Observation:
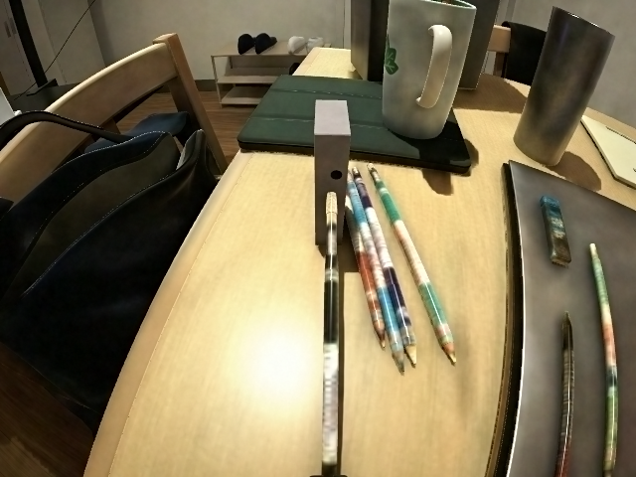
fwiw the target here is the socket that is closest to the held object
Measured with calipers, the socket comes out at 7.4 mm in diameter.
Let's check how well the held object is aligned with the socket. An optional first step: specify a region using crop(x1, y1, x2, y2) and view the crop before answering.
crop(290, 140, 390, 240)
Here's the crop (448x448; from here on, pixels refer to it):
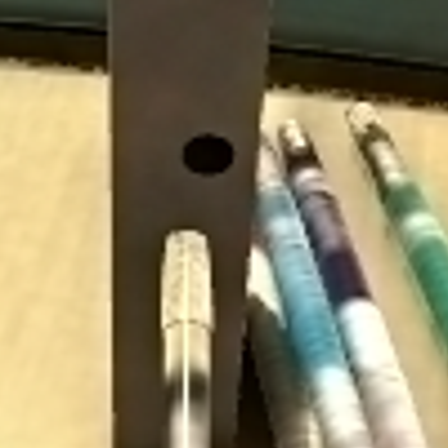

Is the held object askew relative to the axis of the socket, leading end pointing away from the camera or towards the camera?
towards

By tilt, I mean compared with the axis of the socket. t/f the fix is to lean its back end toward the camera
true

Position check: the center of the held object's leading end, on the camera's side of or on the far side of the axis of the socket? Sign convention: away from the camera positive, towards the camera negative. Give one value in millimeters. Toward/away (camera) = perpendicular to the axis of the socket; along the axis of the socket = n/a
9
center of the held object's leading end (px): (186, 238)
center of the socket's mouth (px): (208, 155)
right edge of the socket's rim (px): (235, 154)
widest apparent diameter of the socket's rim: 54 px
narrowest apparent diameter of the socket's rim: 41 px
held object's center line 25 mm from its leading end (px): (186, 397)
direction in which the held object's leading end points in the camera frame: [0.02, -0.89, 0.45]
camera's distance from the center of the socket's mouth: 19.9 cm
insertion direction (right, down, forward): [0.01, -0.77, 0.64]
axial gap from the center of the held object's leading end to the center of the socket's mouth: 7 mm
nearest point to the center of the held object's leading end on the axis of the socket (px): (209, 189)
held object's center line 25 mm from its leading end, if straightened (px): (189, 372)
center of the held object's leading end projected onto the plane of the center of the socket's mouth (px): (185, 204)
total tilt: 13°
